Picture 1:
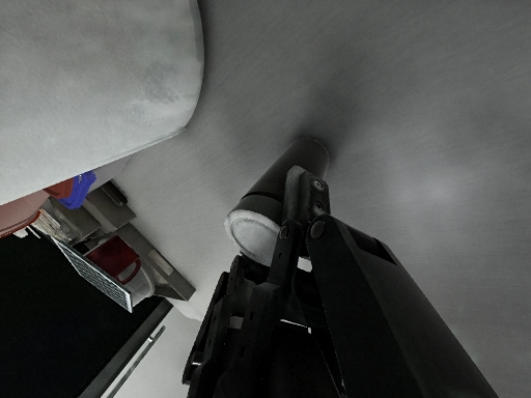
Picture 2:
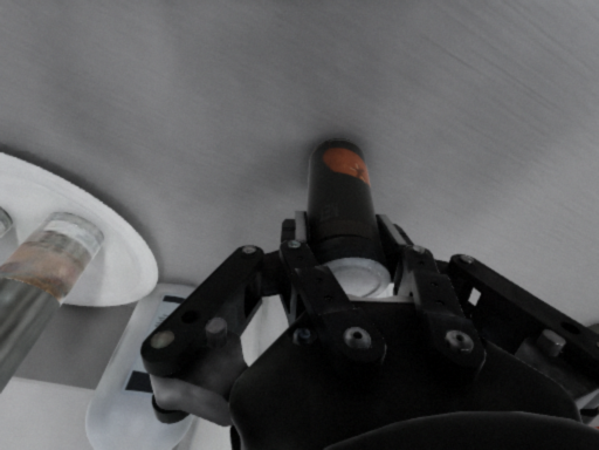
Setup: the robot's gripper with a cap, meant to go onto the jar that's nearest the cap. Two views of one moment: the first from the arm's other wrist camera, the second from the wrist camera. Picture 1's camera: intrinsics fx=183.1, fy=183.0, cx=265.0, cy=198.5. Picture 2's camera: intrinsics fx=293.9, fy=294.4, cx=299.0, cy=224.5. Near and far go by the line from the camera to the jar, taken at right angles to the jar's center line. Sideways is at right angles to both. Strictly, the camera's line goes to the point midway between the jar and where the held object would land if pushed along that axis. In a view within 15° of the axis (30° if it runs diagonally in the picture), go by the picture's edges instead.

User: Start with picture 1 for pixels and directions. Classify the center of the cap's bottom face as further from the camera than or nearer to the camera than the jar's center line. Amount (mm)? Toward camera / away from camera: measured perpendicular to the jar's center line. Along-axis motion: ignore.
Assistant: 0.5 mm further
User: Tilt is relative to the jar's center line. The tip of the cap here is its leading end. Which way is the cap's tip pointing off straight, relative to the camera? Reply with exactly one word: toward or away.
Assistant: toward
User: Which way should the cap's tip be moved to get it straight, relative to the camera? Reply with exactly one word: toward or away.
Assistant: away
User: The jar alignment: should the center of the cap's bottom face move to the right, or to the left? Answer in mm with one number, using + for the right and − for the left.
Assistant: -0.4
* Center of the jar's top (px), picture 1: (269, 221)
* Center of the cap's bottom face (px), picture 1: (268, 224)
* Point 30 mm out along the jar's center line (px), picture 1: (242, 265)
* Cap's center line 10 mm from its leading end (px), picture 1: (259, 237)
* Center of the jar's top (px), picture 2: (342, 260)
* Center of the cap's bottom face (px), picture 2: (344, 262)
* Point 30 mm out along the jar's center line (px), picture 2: (346, 314)
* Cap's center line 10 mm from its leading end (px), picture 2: (346, 279)
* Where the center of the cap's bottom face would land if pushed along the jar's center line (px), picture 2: (343, 259)
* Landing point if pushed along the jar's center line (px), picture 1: (269, 222)
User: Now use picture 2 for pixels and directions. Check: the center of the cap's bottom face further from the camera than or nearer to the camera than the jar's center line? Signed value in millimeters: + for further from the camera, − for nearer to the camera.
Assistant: -0.4
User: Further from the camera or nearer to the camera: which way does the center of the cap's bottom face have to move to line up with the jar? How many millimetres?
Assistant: 0.4 mm further
